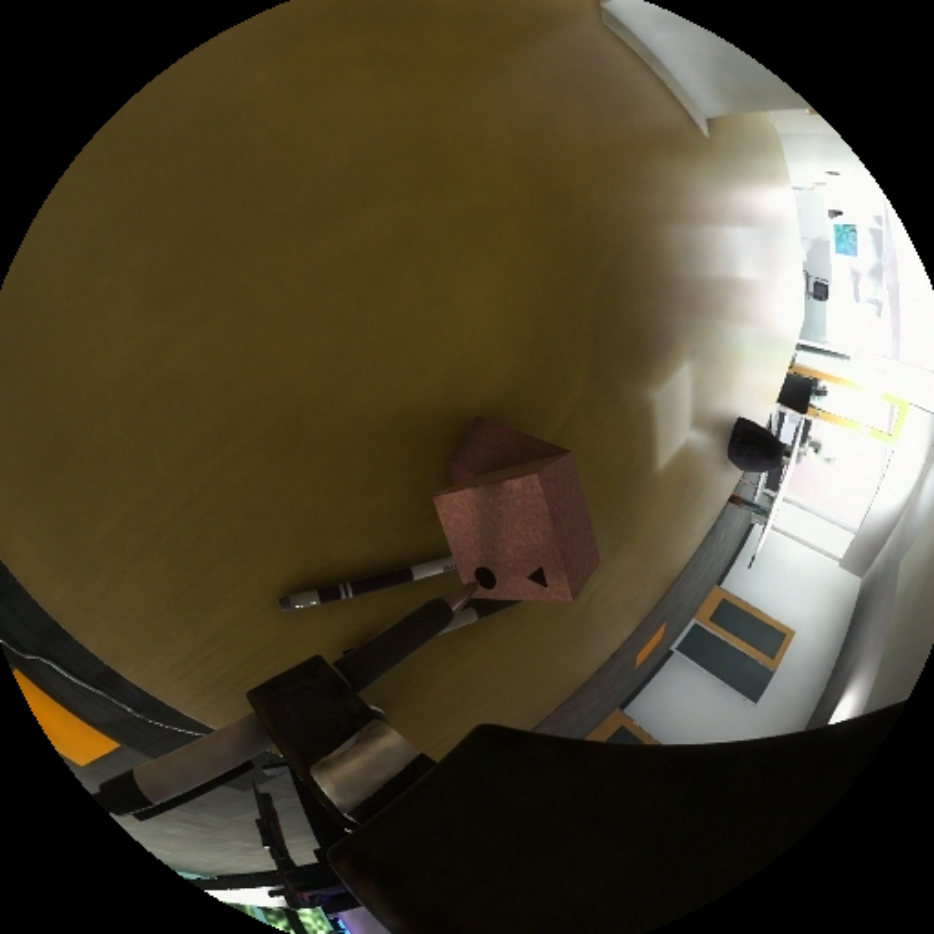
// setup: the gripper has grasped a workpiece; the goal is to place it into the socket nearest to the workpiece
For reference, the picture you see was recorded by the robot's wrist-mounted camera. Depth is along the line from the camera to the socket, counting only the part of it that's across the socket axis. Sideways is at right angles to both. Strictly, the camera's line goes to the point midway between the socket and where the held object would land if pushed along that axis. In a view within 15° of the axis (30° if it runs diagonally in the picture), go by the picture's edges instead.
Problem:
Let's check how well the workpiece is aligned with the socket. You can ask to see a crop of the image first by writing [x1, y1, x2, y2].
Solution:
[370, 490, 560, 680]
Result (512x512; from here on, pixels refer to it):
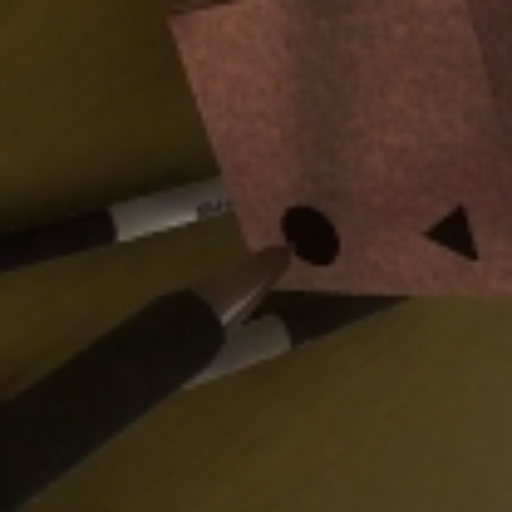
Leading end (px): [293, 245]
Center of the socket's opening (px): [310, 235]
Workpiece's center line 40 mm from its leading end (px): [57, 424]
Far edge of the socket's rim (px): [292, 250]
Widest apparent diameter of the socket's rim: 70 px
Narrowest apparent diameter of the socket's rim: 47 px
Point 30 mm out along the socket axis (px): [153, 357]
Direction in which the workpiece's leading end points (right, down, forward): [0.62, -0.25, 0.75]
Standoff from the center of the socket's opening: 4.8 mm
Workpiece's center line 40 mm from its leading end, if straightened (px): [57, 421]
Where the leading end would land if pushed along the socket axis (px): [315, 227]
